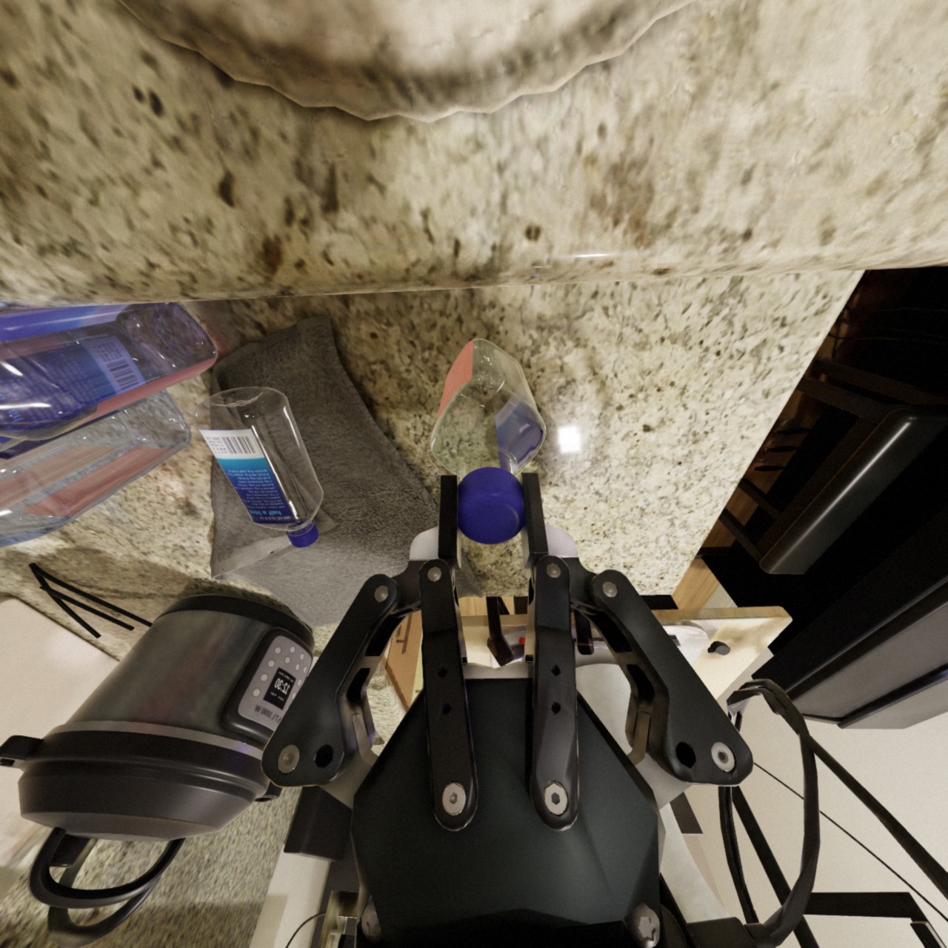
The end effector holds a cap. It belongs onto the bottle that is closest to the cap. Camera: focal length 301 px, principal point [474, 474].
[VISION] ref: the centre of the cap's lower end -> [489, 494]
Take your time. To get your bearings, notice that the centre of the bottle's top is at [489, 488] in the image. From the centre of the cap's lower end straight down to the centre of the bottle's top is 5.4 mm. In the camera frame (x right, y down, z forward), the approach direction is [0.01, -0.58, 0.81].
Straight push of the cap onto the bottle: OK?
Not yet. Swing the cap's back end 3° away from the viewer, pivoting on its leading end. Then push it straight on.

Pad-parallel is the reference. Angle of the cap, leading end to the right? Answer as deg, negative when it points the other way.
0
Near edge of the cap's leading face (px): [488, 466]
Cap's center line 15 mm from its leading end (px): [490, 515]
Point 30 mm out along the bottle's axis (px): [491, 533]
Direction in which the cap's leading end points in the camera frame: [0.01, -0.53, 0.85]
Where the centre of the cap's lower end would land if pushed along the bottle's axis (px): [489, 487]
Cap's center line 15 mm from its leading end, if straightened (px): [490, 516]
